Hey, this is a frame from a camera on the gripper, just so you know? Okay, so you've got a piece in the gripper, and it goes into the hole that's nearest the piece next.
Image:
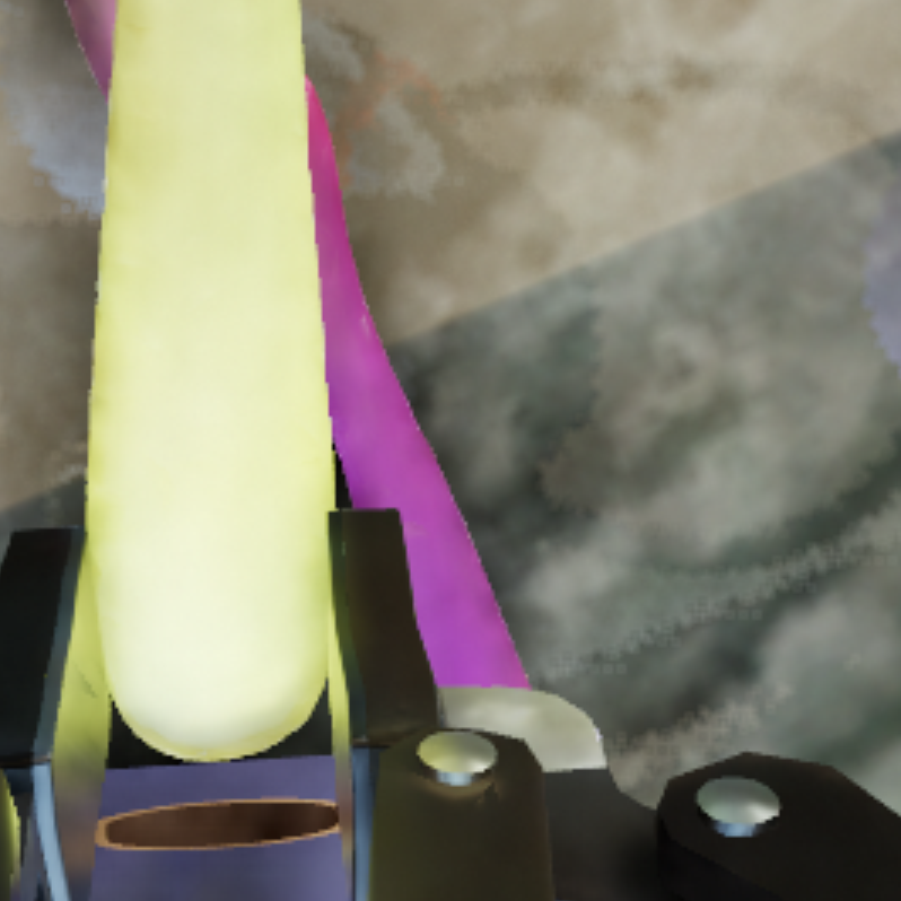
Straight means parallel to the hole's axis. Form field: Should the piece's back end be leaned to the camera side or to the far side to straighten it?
The back end should be leaned 10° to the camera side.

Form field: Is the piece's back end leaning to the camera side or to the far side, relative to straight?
The back end leans 10° to the far side.
